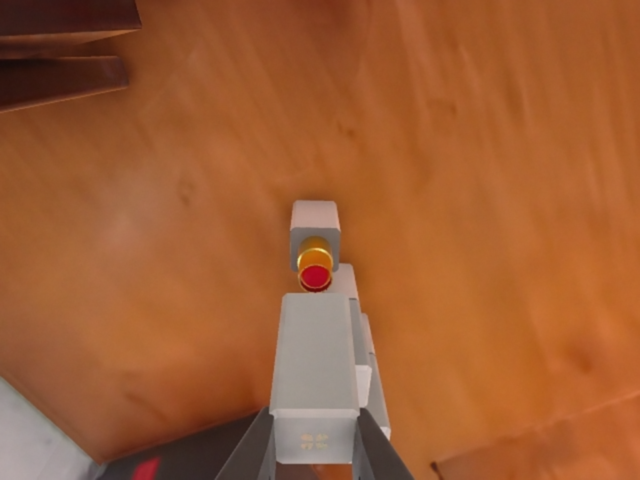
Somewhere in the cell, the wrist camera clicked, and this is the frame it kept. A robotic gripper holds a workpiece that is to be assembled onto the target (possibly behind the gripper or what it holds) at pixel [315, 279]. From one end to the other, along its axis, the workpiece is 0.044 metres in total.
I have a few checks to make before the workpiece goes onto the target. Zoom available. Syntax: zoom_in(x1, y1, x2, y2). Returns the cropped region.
zoom_in(210, 210, 450, 450)
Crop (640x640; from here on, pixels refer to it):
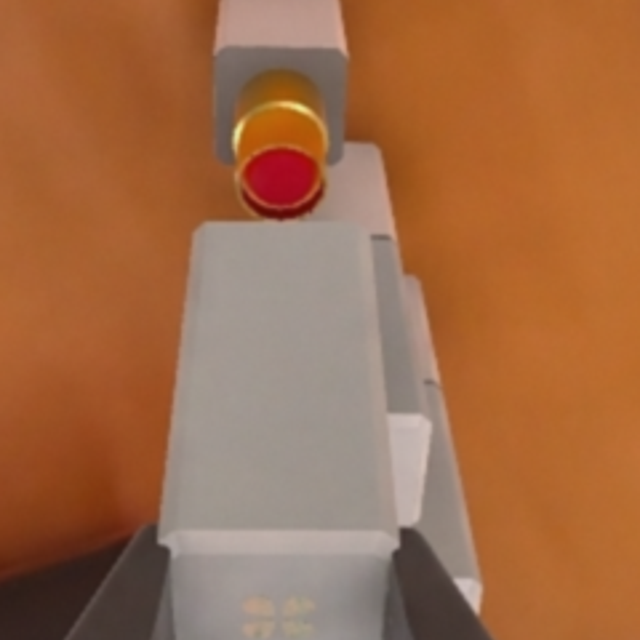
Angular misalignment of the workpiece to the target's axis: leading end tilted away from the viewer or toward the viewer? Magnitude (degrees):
6 deg toward
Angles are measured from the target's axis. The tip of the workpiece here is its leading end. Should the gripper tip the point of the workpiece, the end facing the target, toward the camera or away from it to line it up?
Away from it
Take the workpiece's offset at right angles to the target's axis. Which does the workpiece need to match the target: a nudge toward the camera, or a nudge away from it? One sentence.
It needs a nudge toward the camera.
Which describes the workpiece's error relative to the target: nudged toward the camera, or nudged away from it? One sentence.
It's nudged away from the camera.
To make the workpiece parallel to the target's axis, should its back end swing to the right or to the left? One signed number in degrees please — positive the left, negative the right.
-1
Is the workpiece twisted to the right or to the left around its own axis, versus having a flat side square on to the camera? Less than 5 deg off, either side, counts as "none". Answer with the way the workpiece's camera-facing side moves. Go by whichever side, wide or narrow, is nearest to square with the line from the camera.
none
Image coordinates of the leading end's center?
[281, 288]
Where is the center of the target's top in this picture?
[281, 184]
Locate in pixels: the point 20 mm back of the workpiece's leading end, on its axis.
[280, 413]
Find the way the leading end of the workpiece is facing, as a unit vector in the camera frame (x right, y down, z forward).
[0.00, -0.52, 0.85]
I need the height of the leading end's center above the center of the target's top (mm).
22
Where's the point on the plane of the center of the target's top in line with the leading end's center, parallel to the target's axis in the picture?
[280, 195]
